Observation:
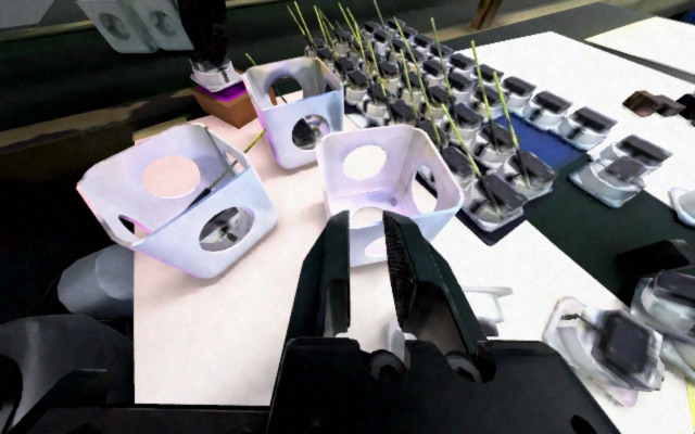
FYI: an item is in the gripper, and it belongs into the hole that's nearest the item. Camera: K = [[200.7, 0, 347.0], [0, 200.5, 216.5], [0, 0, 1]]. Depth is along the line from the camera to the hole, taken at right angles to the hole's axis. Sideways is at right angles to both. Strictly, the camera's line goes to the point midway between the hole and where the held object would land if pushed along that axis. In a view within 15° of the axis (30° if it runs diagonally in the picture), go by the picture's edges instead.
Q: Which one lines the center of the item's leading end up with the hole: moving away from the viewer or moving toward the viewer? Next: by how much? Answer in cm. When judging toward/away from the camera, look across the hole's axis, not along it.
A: Hard to tell from this view: probably between 0.4 cm toward and 0.8 cm away. I'd look again from closer, or from another side.

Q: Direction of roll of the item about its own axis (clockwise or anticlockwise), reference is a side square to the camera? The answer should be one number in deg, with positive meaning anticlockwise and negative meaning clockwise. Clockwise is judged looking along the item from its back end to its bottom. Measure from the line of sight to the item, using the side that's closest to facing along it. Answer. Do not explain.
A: 23

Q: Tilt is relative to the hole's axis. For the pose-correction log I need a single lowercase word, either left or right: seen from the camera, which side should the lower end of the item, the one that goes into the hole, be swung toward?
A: right

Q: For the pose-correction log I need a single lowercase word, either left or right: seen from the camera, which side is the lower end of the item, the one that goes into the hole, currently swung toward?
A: left

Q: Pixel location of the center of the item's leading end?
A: (218, 79)

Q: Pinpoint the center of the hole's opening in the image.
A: (228, 85)

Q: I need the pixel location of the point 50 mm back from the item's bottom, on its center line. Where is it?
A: (196, 29)

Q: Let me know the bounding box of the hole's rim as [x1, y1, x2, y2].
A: [201, 73, 256, 99]

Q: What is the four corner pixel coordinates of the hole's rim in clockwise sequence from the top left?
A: (201, 87), (231, 73), (256, 83), (226, 99)

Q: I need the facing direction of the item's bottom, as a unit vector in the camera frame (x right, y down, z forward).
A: [-0.07, 0.50, 0.87]

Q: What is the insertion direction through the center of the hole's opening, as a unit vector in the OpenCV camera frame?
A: [0.00, 0.52, 0.85]

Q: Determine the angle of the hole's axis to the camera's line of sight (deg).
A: 68°

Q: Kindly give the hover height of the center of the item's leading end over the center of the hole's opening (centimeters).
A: 1.0 cm

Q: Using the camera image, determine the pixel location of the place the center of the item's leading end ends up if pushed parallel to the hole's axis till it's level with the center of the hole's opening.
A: (222, 87)
